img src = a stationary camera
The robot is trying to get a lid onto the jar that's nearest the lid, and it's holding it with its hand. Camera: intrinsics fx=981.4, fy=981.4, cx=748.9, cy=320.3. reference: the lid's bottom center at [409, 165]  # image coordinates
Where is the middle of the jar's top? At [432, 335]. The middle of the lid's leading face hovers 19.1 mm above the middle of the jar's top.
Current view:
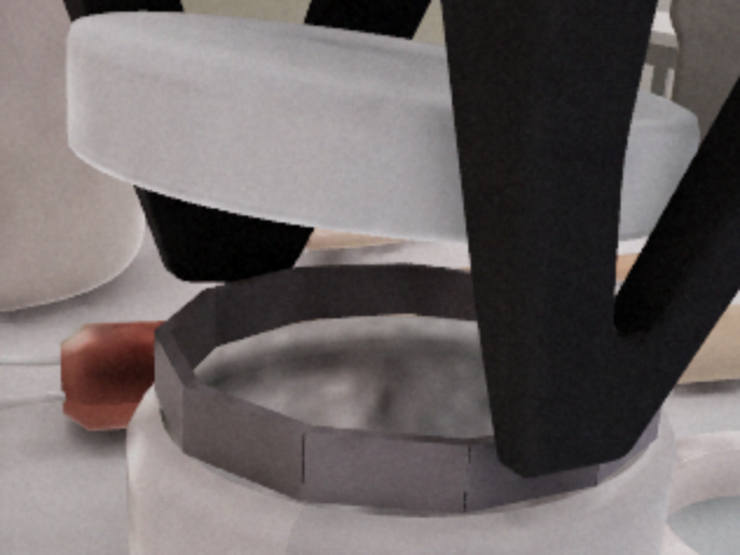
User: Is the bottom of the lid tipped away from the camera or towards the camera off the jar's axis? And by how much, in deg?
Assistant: Towards, 0.7 degrees
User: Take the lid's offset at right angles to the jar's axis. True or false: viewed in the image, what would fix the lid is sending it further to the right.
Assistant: True
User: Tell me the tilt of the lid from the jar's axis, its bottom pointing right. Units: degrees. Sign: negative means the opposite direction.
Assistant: -0.8
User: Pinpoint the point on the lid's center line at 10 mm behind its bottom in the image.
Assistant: [417, 71]
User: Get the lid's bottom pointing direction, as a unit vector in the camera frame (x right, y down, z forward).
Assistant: [-0.18, 0.94, 0.29]
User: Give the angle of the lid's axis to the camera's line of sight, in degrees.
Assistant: 78.8 degrees
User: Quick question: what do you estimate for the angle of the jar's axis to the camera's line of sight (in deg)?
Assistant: 68.9 degrees
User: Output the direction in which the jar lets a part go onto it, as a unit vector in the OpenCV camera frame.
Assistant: [-0.17, 0.93, 0.31]
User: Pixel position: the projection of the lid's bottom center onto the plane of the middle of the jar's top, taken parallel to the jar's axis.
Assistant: [398, 329]
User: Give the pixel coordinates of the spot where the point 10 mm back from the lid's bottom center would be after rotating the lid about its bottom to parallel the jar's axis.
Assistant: [415, 71]
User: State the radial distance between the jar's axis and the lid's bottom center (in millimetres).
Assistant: 3.8 mm
